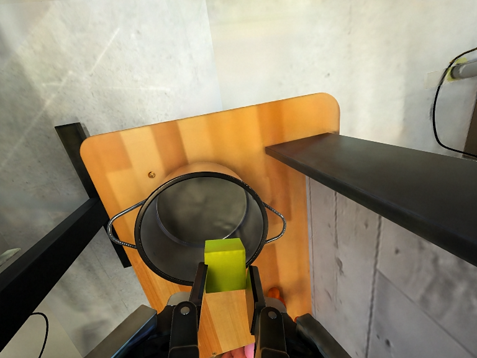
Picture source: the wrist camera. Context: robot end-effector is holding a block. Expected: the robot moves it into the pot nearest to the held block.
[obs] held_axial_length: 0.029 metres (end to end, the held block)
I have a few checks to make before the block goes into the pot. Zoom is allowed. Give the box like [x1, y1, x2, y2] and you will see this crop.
[60, 118, 300, 358]
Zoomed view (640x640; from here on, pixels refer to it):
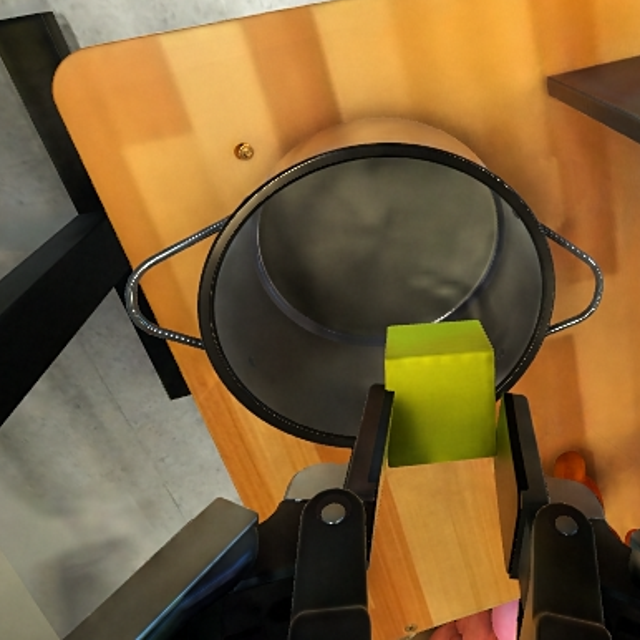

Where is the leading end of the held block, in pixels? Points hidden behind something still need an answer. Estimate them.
(434, 367)

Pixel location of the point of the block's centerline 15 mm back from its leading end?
(438, 386)

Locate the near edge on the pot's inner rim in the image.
(367, 158)

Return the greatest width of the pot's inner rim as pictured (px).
334

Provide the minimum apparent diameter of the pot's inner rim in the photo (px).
280

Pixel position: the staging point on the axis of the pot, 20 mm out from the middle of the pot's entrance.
(390, 347)

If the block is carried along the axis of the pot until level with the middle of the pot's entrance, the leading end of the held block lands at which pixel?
(425, 310)

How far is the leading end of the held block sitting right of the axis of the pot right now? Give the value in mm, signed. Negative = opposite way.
14

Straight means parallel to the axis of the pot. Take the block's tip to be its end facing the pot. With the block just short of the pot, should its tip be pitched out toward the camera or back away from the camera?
Out toward the camera

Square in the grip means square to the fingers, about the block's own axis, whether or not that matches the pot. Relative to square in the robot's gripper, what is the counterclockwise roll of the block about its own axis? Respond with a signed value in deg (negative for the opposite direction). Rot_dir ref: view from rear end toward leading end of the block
8

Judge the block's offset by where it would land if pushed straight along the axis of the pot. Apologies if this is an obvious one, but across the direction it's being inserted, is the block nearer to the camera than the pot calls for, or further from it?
further

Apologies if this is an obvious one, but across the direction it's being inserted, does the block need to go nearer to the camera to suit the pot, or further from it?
nearer

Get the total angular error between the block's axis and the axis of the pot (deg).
19
